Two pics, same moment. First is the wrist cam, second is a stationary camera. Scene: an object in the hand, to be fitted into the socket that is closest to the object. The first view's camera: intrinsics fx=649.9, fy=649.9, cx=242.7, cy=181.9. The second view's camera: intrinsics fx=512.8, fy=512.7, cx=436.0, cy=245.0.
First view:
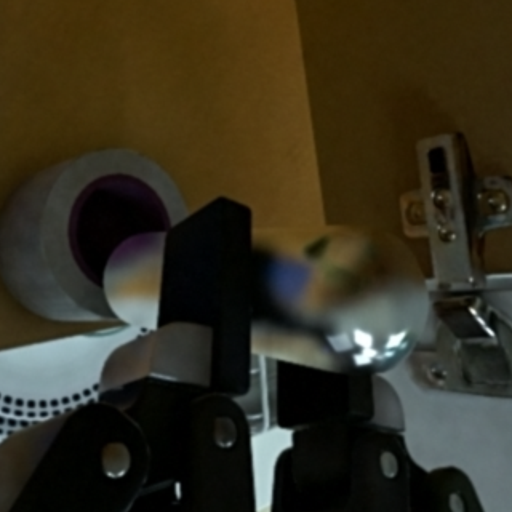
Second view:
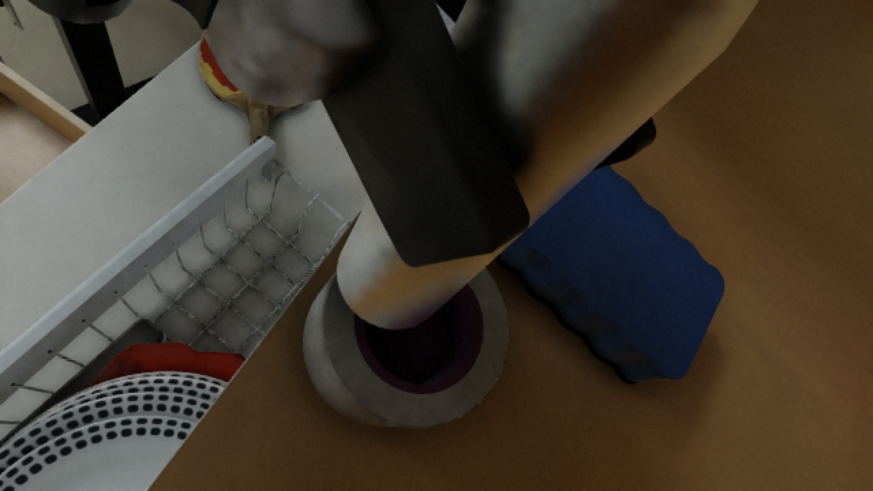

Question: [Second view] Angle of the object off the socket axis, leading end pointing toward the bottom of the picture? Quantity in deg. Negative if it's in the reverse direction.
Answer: 8.5
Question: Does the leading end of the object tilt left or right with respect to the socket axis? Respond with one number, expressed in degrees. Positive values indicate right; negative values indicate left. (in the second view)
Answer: -0.4
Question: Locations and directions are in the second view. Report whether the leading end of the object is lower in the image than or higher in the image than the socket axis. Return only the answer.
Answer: Higher
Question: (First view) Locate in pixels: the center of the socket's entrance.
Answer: [122, 232]
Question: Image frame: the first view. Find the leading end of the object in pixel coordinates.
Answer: [145, 279]
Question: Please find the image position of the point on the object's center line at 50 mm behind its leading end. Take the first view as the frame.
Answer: [247, 288]
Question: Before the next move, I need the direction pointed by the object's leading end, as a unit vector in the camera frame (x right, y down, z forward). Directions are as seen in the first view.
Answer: [-0.57, 0.08, 0.82]
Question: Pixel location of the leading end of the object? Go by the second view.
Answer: [389, 278]
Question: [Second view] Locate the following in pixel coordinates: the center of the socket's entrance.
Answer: [421, 322]
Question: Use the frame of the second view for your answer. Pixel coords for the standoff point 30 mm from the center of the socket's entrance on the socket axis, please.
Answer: [471, 298]
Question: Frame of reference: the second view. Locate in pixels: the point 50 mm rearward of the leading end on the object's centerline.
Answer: [482, 156]
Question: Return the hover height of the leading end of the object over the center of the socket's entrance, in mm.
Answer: 10.1 mm
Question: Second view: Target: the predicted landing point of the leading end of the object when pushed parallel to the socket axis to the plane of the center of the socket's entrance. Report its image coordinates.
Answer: [378, 288]
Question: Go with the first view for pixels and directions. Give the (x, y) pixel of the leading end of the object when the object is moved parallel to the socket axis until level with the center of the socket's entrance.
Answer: [125, 280]
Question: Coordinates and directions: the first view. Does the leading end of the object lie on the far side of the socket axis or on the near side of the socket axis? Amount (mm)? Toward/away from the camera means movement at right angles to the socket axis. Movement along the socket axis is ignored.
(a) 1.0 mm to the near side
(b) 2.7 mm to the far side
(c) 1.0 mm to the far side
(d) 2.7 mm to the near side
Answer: a
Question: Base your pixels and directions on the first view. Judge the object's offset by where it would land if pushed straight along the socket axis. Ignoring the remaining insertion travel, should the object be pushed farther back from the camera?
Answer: Yes.
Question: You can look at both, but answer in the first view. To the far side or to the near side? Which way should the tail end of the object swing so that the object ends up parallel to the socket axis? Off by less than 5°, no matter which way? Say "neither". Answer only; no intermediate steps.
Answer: Far side
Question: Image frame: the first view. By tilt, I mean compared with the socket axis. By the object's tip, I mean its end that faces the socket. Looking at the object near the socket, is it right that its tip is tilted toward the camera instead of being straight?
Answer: No
